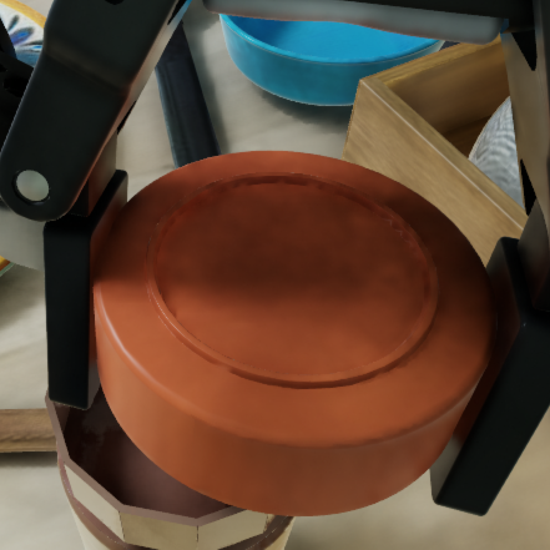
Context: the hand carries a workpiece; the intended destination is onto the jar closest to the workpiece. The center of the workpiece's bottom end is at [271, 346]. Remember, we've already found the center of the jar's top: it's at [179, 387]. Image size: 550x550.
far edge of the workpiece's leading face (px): [274, 223]
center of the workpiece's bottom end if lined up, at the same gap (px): [179, 336]
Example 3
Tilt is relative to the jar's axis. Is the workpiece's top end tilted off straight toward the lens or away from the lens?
Away from the lens, 4 degrees.
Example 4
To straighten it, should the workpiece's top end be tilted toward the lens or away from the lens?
Toward the lens, 4 degrees.
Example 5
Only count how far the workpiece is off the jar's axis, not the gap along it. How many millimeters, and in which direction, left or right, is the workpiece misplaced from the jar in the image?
15.1 mm, right
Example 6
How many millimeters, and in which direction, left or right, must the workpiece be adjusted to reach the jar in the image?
15.1 mm, left
